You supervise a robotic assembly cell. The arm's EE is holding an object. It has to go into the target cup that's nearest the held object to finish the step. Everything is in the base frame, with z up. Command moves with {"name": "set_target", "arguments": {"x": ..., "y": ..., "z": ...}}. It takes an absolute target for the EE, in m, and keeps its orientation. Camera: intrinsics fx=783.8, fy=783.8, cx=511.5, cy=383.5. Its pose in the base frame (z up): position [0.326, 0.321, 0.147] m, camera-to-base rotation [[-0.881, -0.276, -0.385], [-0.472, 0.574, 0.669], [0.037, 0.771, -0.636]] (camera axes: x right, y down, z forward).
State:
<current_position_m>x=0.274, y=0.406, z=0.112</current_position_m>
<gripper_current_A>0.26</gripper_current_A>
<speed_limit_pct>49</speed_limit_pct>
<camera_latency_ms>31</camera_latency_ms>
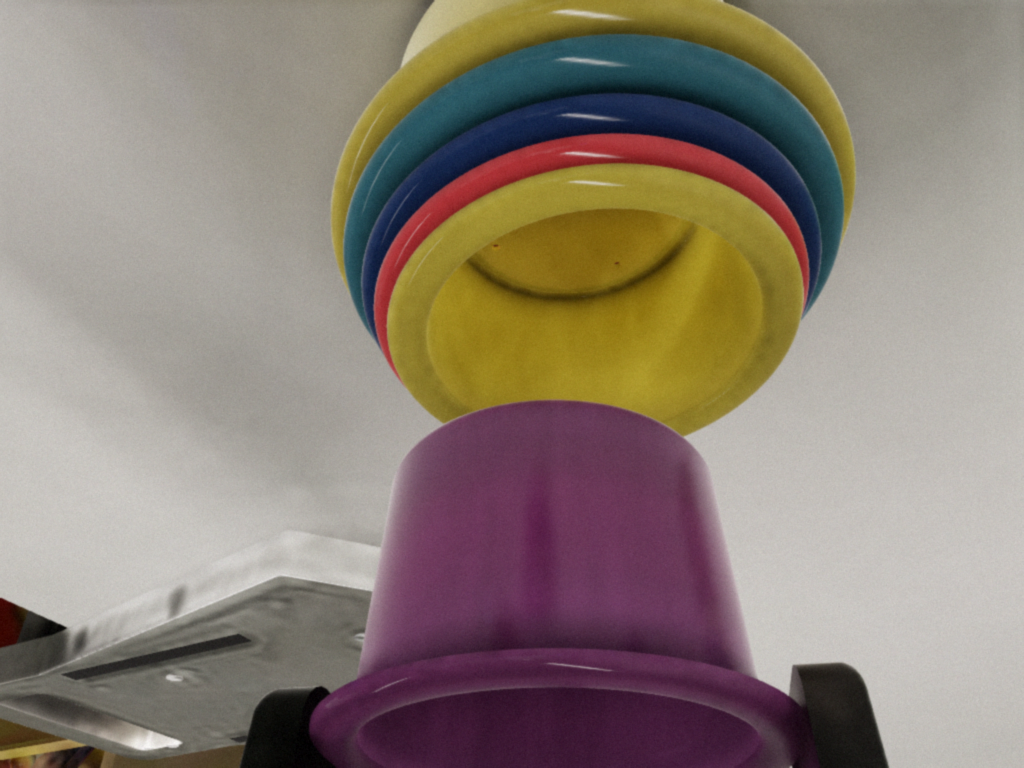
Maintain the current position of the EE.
{"name": "set_target", "arguments": {"x": 0.274, "y": 0.406, "z": 0.112}}
